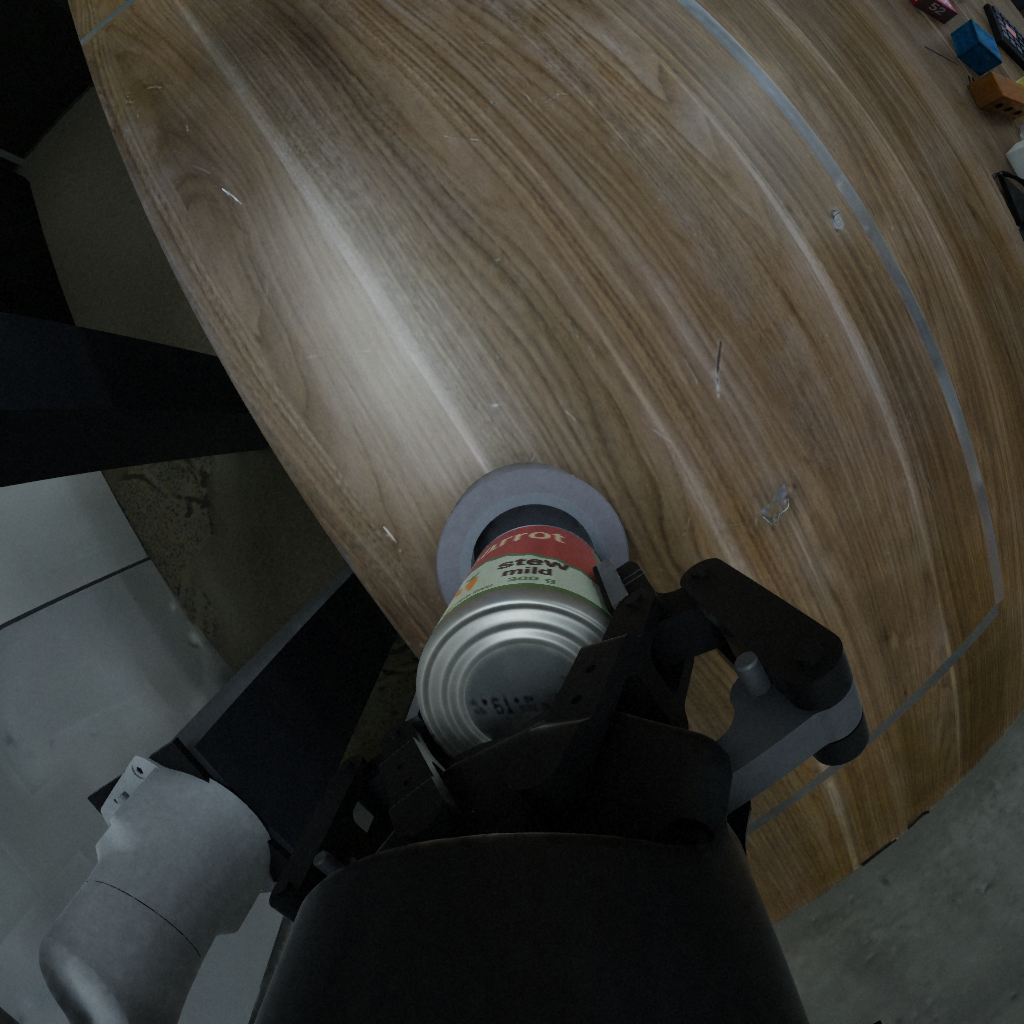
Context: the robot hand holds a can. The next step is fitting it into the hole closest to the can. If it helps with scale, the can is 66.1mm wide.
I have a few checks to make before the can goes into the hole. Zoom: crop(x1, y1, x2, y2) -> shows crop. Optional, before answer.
crop(410, 520, 700, 810)
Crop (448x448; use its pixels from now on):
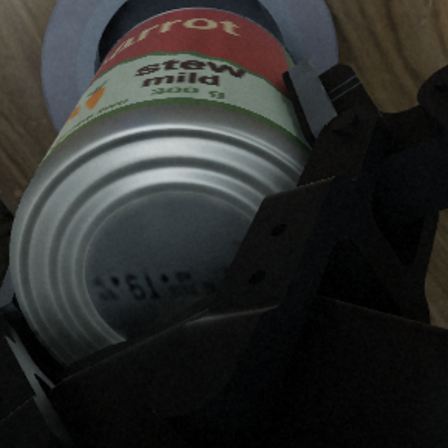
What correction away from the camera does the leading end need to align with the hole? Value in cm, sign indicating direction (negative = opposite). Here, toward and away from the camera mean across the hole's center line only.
-0.24
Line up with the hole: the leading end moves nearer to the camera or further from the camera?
nearer
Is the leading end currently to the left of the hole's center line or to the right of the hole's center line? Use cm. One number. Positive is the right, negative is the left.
-0.14
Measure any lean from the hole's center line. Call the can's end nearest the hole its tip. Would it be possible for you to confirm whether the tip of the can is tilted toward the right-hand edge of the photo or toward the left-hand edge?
It is tilted toward the right-hand edge.
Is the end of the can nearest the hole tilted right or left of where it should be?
right
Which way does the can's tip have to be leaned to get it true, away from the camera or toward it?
Toward
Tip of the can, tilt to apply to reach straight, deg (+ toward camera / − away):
2.3°
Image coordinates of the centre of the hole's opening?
(191, 72)
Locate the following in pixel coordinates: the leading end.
(198, 112)
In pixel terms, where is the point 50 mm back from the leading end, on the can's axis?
(191, 175)
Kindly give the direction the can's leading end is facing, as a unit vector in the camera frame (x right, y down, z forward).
[0.08, -0.15, 0.99]
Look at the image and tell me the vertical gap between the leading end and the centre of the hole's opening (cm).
3.62 cm
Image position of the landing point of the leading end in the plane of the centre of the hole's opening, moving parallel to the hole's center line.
(189, 79)
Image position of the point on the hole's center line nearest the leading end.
(201, 103)
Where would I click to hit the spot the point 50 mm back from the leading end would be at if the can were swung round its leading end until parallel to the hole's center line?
(216, 176)
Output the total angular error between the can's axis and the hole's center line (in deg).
6.7°
